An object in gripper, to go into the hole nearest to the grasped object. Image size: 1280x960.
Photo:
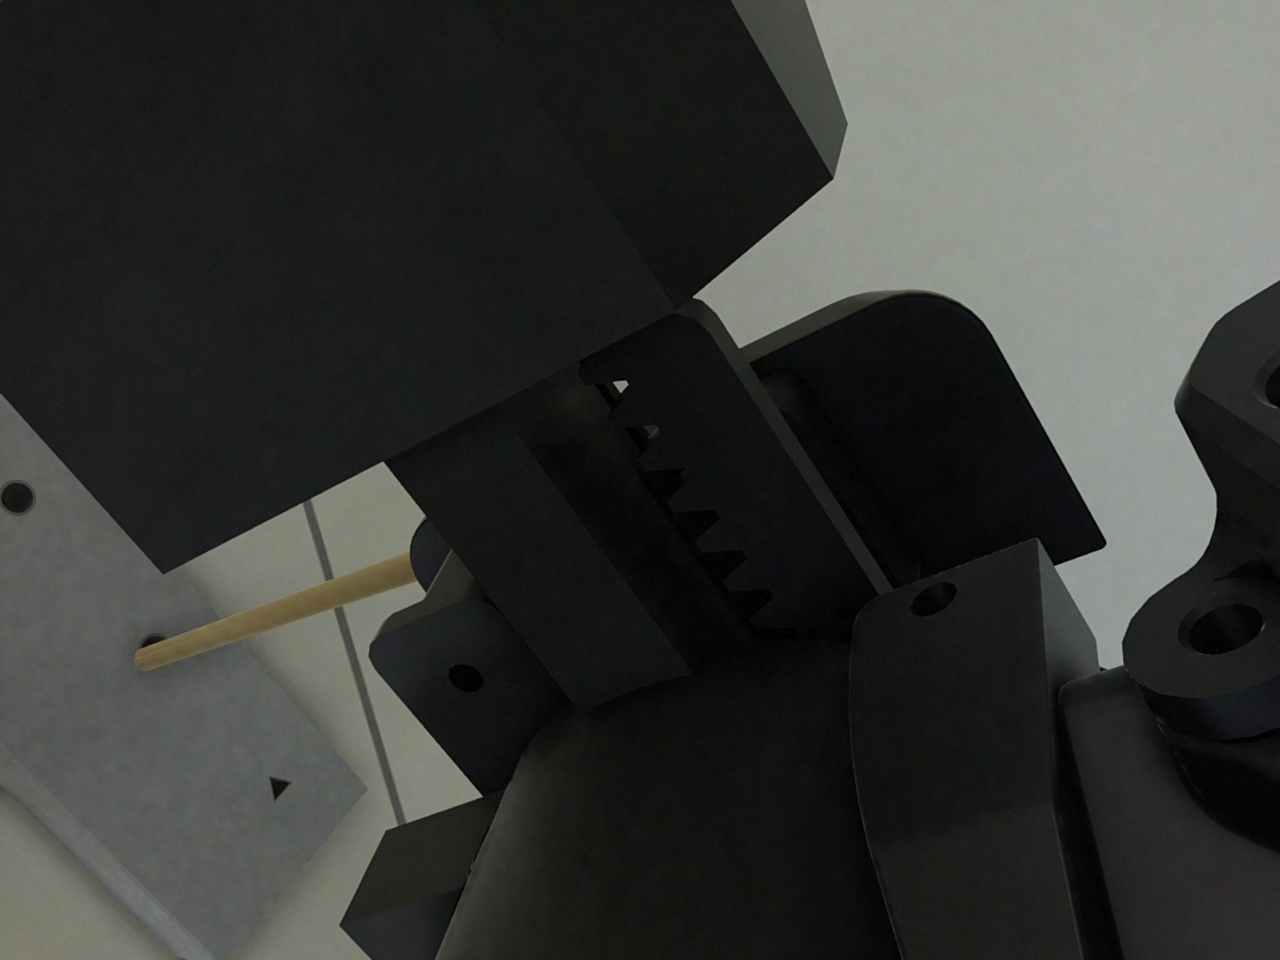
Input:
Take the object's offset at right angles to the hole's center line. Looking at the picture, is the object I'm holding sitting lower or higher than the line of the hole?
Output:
lower

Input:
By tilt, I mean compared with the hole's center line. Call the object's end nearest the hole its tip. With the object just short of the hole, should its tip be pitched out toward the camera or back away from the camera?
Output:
Back away from the camera

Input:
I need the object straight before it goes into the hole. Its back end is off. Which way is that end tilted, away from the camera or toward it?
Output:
Away from the camera.

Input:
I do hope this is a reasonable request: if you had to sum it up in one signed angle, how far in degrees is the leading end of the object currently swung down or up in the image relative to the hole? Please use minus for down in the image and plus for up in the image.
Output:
-9°

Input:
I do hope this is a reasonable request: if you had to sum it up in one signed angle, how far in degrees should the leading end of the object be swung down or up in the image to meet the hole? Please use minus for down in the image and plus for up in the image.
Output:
+9°

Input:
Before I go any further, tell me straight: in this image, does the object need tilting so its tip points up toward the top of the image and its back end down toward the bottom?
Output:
Yes

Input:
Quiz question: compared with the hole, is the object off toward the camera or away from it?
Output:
Toward it

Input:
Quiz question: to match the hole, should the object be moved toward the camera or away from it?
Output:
Away from it

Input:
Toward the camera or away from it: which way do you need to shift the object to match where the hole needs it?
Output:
Away
